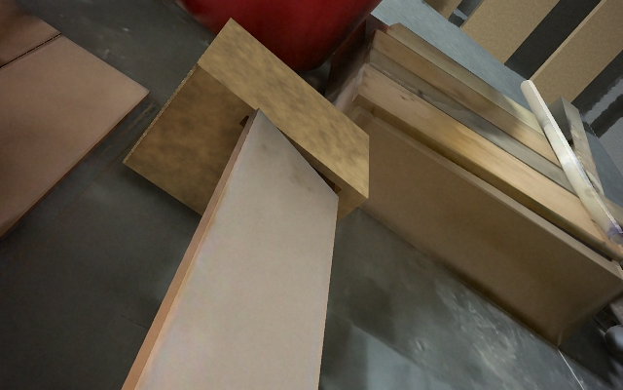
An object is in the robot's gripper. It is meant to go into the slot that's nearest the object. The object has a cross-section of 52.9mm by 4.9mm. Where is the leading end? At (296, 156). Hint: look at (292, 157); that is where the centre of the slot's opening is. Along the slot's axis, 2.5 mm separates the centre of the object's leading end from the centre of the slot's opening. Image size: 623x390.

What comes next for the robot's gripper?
Swing the object's tail end 3 deg away from the camera, pivoting on its leading end. Roll it 9 deg counterclockwise, as seen from its tail end. Move the object 1.7 mm left and 2.6 mm away from the camera. Then guide it straight in.

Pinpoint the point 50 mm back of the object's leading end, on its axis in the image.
(278, 229)

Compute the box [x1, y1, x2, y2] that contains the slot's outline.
[238, 114, 342, 196]

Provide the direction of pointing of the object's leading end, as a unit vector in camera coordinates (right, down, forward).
[0.10, -0.56, 0.82]

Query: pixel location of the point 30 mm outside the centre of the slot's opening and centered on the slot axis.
(282, 200)

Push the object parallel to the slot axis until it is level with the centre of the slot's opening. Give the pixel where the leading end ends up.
(297, 153)

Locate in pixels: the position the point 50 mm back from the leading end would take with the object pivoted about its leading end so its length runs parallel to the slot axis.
(278, 235)
